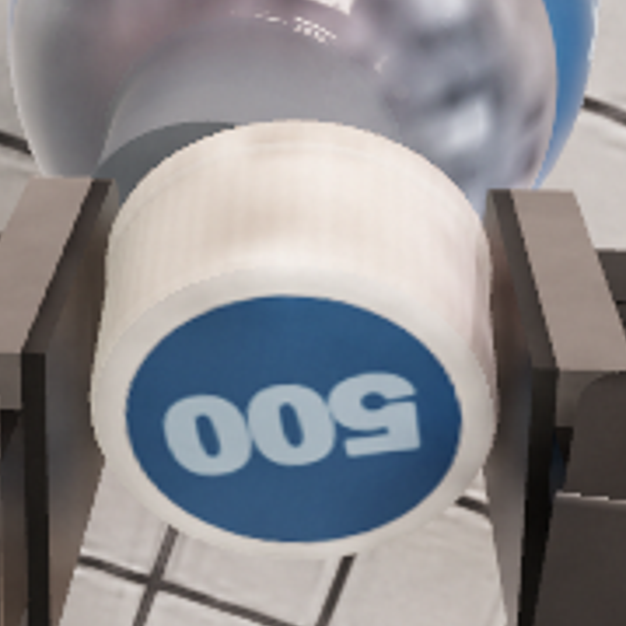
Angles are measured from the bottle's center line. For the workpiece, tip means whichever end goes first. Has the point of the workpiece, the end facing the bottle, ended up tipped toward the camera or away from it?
Toward the camera

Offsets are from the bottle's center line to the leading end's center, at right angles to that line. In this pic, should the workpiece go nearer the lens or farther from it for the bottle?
Farther

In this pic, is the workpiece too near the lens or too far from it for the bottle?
Too near

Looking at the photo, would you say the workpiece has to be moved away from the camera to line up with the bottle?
Yes

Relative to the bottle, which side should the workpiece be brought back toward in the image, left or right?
Left

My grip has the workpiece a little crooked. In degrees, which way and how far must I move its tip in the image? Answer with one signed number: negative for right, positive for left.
-9°

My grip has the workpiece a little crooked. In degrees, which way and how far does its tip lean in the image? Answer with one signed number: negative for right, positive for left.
9°
